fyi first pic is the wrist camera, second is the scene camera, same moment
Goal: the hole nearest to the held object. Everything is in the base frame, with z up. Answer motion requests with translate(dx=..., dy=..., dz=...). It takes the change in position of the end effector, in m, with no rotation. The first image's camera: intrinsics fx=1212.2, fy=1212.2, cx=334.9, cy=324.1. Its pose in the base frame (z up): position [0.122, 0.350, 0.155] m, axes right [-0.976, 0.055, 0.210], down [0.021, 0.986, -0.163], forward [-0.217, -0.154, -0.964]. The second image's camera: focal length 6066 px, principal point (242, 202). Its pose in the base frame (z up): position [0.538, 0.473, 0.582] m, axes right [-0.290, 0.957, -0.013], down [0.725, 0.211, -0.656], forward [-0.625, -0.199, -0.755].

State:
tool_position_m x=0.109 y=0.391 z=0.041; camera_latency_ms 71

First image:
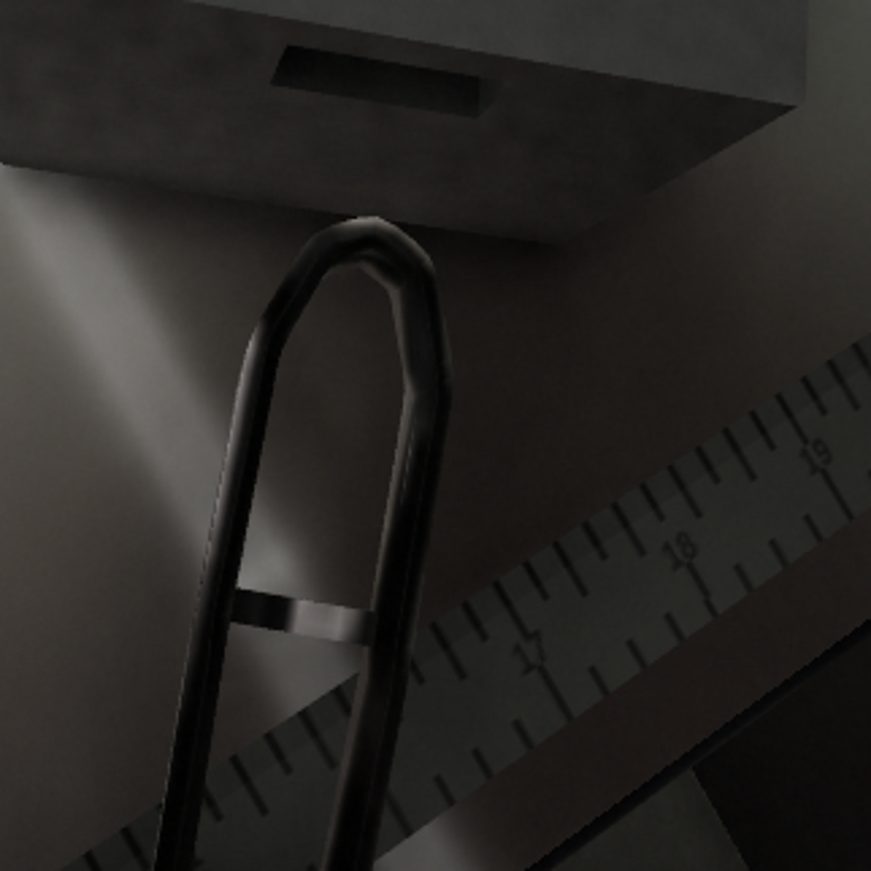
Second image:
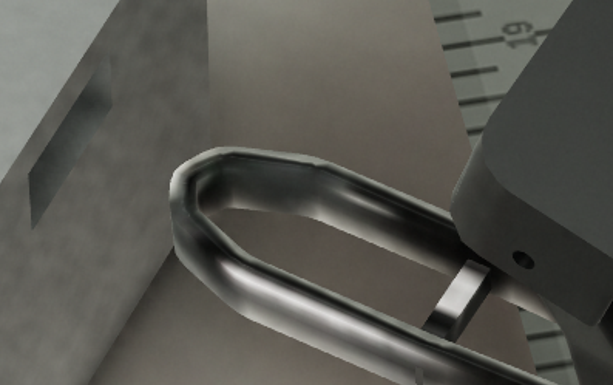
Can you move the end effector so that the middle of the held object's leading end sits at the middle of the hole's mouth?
translate(dx=-0.002, dy=-0.014, dz=0.003)
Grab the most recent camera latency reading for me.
71 ms
